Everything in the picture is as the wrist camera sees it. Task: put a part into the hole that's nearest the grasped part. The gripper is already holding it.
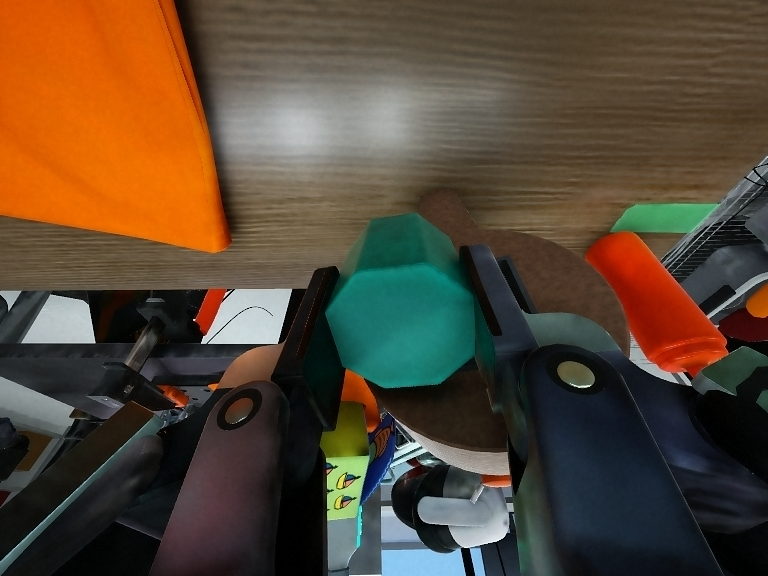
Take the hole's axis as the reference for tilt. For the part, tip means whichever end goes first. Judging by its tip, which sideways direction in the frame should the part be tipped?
Right
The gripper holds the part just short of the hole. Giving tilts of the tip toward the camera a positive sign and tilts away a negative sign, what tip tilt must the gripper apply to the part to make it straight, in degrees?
-18°
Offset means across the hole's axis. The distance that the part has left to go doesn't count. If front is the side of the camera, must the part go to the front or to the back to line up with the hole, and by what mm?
To the back, 13.9 mm.
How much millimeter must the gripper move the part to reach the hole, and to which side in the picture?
24.0 mm to the right
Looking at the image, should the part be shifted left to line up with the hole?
No
